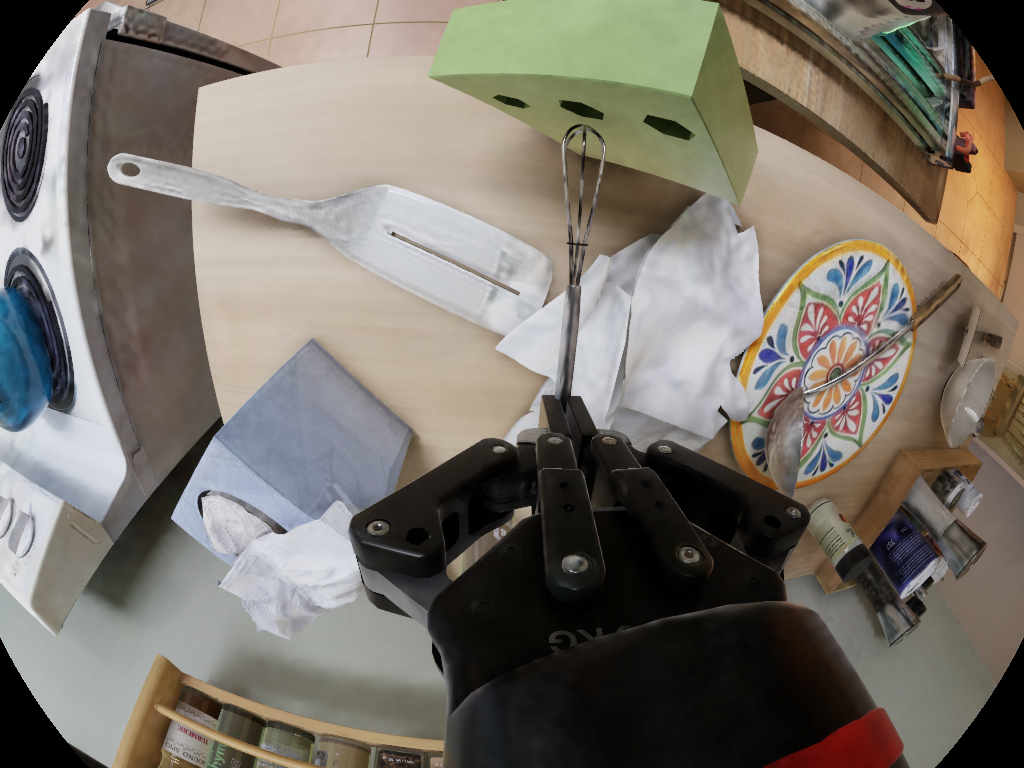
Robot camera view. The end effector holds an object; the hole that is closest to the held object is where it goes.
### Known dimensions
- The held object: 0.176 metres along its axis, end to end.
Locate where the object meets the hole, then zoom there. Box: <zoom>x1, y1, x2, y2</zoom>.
<zoom>450, 20, 710, 280</zoom>
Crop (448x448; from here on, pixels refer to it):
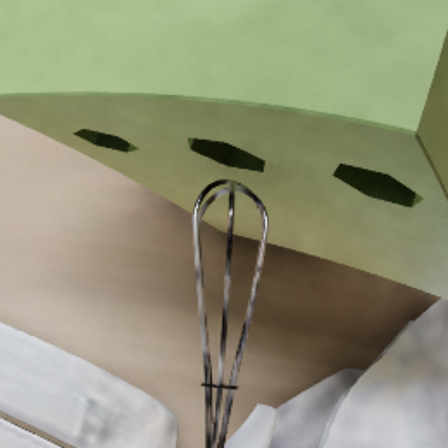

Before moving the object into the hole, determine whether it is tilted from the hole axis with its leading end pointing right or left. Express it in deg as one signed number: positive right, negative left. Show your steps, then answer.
Leading end at [233, 180]
50 mm back along its center line: [218, 395]
If it were straight, that would be at [164, 382]
The difference has a component of 54.6 px right
At about 4.48 px/mm, that's 54.6 / 4.48 = 12.2 mm
Its back end leans asin(12.2 / 50) = 14° that way, so its leading end points left
Answer: -14

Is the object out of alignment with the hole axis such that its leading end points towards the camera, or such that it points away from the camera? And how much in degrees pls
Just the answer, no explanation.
4° away
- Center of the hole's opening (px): [226, 155]
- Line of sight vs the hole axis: 75°
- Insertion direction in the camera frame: [0.29, -0.85, -0.43]
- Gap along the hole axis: 4.9 mm
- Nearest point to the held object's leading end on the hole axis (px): [220, 174]
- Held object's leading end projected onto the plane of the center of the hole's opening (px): [239, 161]
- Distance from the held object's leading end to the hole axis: 3.5 mm
